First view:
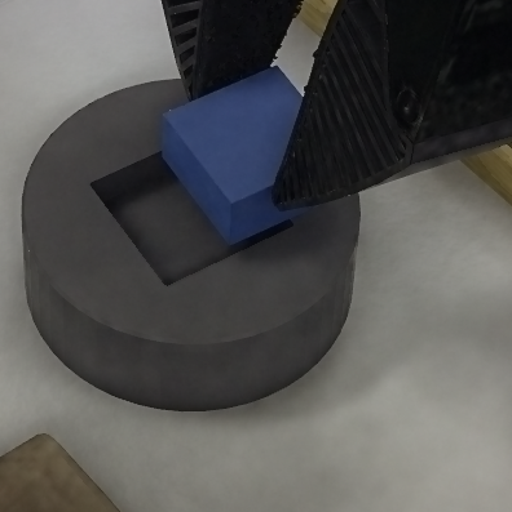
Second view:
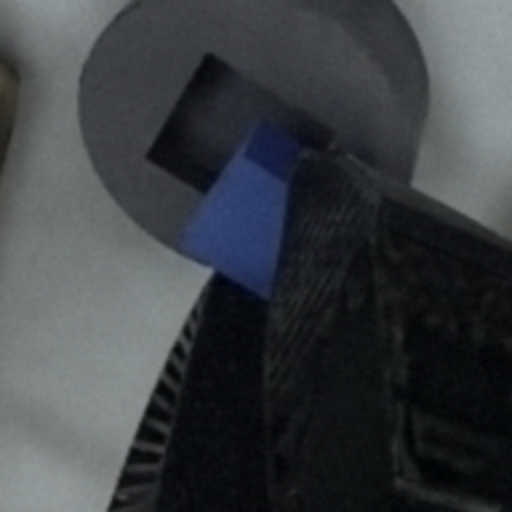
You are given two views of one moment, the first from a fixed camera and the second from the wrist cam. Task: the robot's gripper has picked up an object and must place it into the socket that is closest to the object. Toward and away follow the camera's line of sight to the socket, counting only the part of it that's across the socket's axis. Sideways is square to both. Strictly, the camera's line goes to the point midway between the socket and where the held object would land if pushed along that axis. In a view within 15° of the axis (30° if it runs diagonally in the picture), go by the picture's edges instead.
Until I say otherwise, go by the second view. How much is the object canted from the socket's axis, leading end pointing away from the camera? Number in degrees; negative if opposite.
1

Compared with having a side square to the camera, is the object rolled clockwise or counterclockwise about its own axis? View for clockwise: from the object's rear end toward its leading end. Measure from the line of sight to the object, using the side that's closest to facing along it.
clockwise

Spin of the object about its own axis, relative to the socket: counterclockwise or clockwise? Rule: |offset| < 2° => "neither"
neither

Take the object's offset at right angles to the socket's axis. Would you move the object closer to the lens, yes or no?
Yes

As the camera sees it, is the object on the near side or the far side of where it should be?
the far side

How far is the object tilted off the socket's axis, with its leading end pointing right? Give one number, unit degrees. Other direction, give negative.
-1

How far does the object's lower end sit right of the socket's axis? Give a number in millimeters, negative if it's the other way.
11.1

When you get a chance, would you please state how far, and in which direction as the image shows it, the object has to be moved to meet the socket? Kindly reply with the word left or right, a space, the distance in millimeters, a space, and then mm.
left 11.1 mm
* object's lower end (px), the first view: (252, 175)
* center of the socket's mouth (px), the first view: (191, 204)
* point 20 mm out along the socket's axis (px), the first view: (193, 133)
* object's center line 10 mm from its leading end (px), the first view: (254, 139)
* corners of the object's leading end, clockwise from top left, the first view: (161, 156), (274, 107), (344, 195), (229, 246)
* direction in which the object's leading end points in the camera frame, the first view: [-0.03, 0.61, 0.79]
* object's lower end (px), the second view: (286, 199)
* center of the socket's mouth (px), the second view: (240, 147)
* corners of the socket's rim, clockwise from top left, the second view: (207, 51), (344, 137), (269, 234), (143, 157)
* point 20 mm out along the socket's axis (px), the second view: (205, 215)
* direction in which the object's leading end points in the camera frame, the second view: [0.20, -0.57, 0.80]
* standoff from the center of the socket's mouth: 3.2 mm
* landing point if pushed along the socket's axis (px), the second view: (290, 189)
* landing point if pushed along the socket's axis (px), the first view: (251, 186)
